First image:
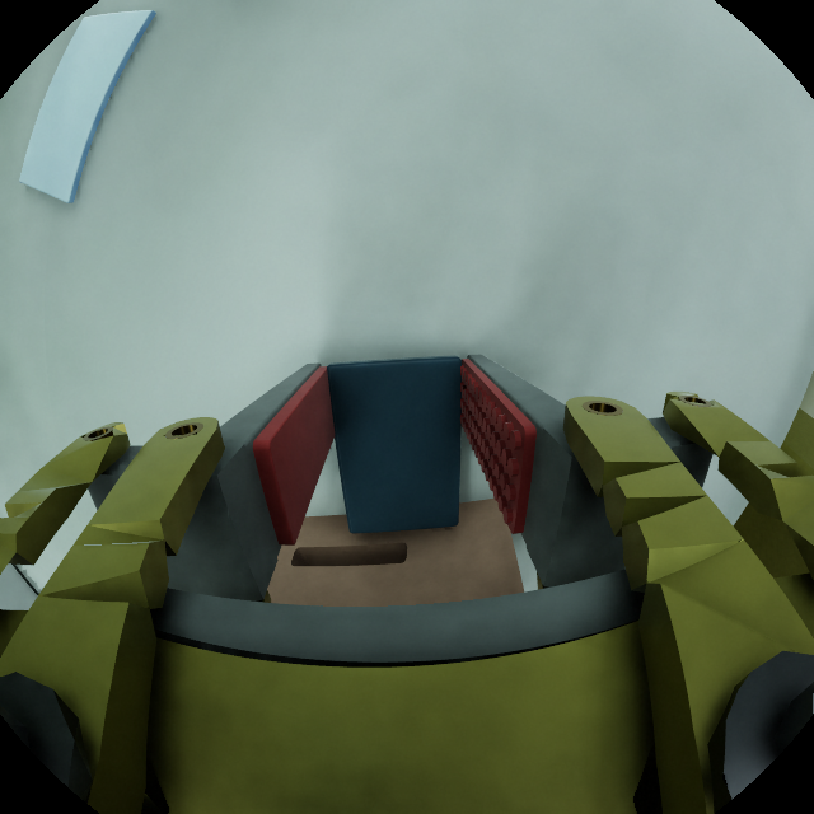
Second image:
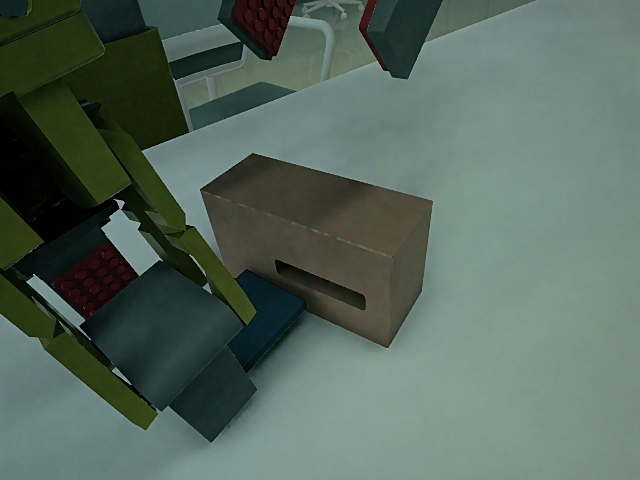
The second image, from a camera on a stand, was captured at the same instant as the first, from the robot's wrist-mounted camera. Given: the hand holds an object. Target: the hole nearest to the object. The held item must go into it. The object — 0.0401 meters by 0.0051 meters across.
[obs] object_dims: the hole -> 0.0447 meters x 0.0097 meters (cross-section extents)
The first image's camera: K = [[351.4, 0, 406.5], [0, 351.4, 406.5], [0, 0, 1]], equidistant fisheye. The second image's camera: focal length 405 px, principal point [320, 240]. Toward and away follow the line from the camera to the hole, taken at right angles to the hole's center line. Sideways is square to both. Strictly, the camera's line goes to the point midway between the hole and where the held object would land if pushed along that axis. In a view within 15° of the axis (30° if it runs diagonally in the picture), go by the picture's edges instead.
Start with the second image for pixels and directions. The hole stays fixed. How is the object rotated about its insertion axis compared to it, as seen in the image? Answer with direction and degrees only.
counterclockwise 7 degrees
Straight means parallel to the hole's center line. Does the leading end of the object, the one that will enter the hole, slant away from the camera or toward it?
toward
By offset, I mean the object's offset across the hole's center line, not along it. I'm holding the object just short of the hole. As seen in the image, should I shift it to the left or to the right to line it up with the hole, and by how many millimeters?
To the right, 13.0 mm
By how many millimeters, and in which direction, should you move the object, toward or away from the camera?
19.4 mm toward the camera
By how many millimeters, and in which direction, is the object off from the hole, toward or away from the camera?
19.4 mm away from the camera
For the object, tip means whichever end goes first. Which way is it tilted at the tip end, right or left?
right
